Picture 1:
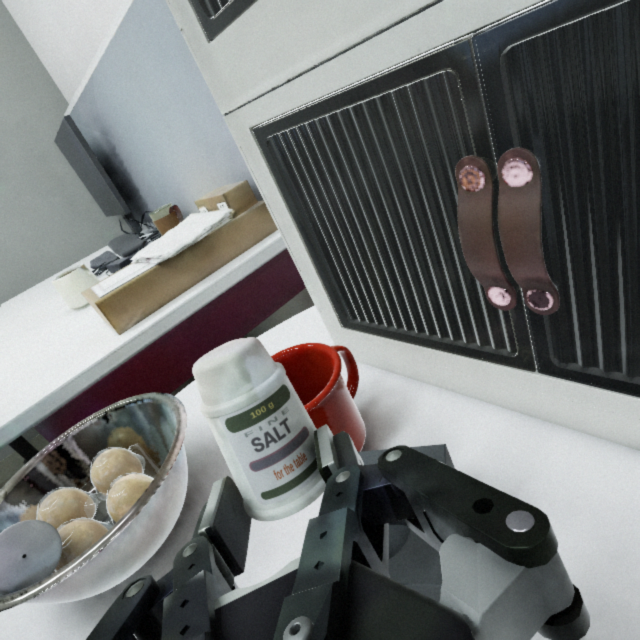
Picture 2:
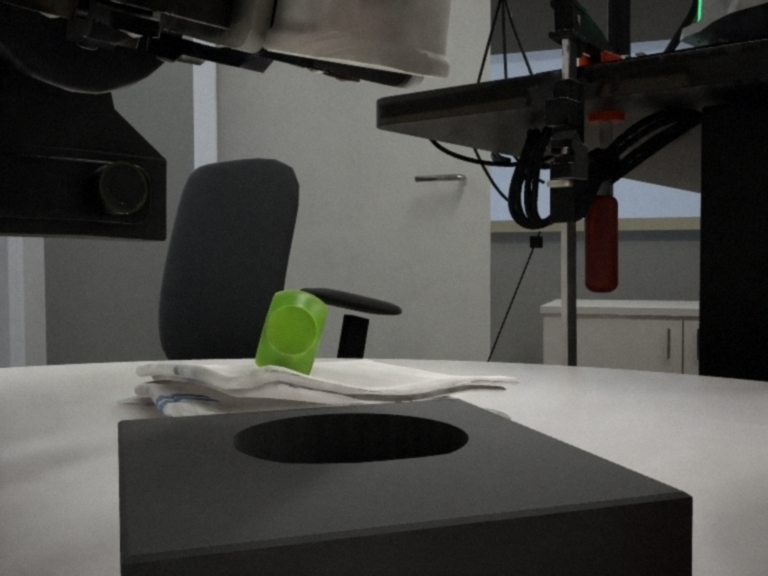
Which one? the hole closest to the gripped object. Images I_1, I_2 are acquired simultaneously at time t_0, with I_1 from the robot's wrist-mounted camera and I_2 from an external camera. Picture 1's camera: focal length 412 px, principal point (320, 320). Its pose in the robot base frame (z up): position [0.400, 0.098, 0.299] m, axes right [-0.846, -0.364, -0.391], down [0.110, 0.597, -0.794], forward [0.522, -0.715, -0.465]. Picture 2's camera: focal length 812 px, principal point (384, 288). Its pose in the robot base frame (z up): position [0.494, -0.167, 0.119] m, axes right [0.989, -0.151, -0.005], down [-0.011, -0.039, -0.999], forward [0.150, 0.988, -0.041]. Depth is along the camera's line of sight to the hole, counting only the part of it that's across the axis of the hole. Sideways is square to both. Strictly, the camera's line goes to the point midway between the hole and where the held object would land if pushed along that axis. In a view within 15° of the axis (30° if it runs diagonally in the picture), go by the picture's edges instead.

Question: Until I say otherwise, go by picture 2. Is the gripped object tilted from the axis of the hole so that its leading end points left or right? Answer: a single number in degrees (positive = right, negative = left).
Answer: -9

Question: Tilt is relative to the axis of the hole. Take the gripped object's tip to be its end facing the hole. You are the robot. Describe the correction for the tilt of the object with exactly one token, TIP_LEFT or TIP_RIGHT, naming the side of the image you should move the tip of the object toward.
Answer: TIP_RIGHT

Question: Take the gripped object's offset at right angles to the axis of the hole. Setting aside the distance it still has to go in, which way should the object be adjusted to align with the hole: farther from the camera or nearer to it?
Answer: Nearer

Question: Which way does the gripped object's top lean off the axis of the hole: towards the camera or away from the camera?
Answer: Towards

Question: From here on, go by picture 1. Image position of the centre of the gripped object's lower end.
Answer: (291, 483)

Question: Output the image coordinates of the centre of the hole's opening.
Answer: (372, 523)

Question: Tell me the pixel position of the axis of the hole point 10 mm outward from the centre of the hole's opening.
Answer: (366, 513)

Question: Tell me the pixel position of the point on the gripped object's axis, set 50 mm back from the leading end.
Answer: (241, 387)

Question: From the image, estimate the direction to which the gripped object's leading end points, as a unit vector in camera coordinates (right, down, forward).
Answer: [0.41, 0.89, 0.21]

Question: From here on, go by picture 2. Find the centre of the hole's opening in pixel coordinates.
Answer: (350, 436)

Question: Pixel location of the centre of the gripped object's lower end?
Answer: (348, 65)

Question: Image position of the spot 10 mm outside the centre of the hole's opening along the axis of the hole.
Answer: (350, 384)

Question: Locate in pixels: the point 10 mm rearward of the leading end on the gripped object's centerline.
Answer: (355, 18)

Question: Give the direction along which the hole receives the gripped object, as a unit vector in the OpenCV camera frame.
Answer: [0.00, 1.00, 0.04]

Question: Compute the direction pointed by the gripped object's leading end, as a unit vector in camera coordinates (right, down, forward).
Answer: [-0.17, 0.95, 0.25]

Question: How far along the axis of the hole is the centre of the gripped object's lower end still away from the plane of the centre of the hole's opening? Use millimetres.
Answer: 77 mm

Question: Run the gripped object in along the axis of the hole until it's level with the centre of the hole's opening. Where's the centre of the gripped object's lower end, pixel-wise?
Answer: (350, 408)

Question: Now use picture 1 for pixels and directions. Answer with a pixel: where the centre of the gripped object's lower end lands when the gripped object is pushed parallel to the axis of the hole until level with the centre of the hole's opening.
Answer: (353, 572)

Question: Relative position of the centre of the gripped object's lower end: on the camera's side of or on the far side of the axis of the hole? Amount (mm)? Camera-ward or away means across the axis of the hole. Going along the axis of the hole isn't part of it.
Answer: Camera's side, 16 mm
